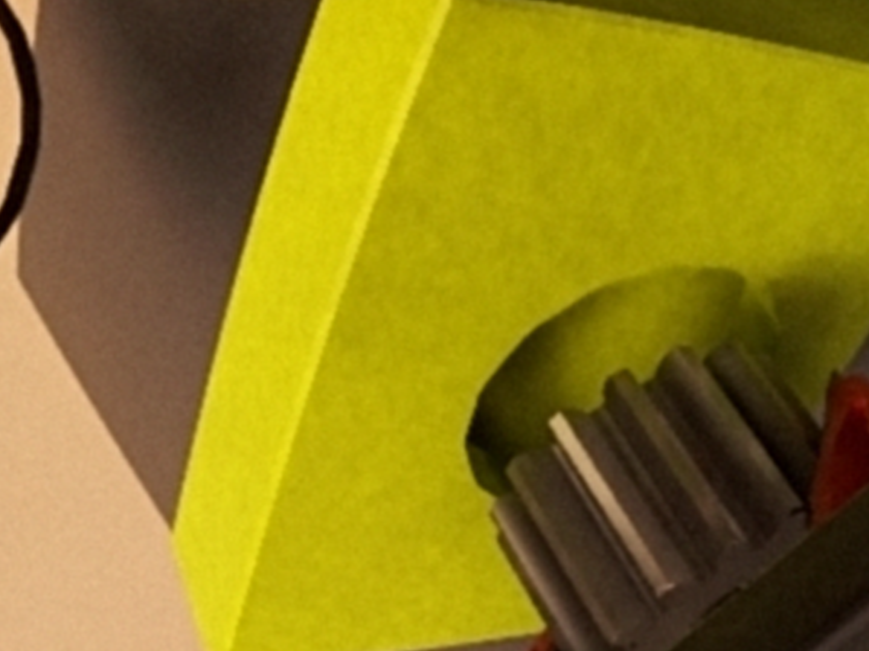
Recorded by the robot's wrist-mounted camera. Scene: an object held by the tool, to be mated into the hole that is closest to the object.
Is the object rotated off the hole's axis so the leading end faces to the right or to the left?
Left
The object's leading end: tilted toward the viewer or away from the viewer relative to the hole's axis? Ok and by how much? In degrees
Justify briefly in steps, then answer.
Leading end at (634, 452)
20 mm back along its center line: (714, 573)
If it were straight, that would be at (704, 571)
The difference has a component of 8.3 px away from the viewer
At about 3.59 px/mm, that's 8.3 / 3.59 = 2.3 mm
Its rear end leans asin(2.3 / 20) = 7° that way, so its leading end points toward the viewer
Answer: 7° toward
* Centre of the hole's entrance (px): (628, 397)
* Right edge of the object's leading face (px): (771, 363)
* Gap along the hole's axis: 8.4 mm
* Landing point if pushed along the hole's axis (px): (607, 406)
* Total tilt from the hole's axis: 7°
